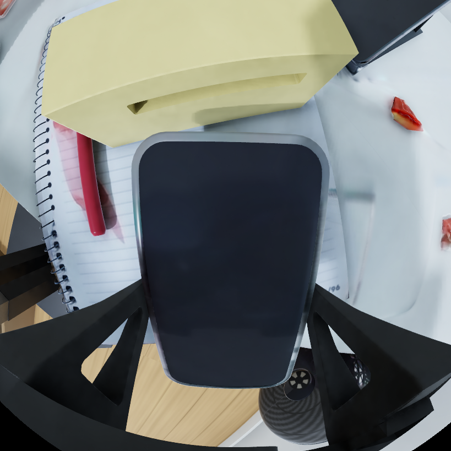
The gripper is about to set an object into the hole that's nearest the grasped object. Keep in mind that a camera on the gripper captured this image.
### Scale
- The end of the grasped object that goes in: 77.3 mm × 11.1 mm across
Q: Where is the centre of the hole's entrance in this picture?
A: (219, 89)
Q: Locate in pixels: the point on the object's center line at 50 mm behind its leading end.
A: (228, 254)
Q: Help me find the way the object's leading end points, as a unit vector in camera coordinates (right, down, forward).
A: [0.02, -0.99, -0.11]
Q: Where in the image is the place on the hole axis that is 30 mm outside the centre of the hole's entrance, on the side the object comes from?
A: (236, 158)
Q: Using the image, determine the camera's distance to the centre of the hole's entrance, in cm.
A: 9.8 cm
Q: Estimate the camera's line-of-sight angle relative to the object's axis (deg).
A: 86°
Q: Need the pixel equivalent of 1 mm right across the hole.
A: 2.4
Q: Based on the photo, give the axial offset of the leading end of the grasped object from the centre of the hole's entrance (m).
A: 0.0204 m
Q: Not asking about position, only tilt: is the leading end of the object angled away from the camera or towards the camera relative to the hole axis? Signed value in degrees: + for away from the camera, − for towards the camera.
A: -9
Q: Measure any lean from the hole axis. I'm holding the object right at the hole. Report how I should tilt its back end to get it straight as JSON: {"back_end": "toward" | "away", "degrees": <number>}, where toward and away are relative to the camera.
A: {"back_end": "toward", "degrees": 9}
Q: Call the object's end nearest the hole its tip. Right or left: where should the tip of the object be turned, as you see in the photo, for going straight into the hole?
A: left
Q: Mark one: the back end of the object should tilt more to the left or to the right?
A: right
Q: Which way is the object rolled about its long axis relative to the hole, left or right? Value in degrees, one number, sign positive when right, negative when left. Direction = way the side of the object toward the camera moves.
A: -6
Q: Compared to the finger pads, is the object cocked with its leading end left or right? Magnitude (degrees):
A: 0°
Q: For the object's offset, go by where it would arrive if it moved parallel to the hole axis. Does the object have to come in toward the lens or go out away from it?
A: out
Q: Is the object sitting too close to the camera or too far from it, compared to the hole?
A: Too close
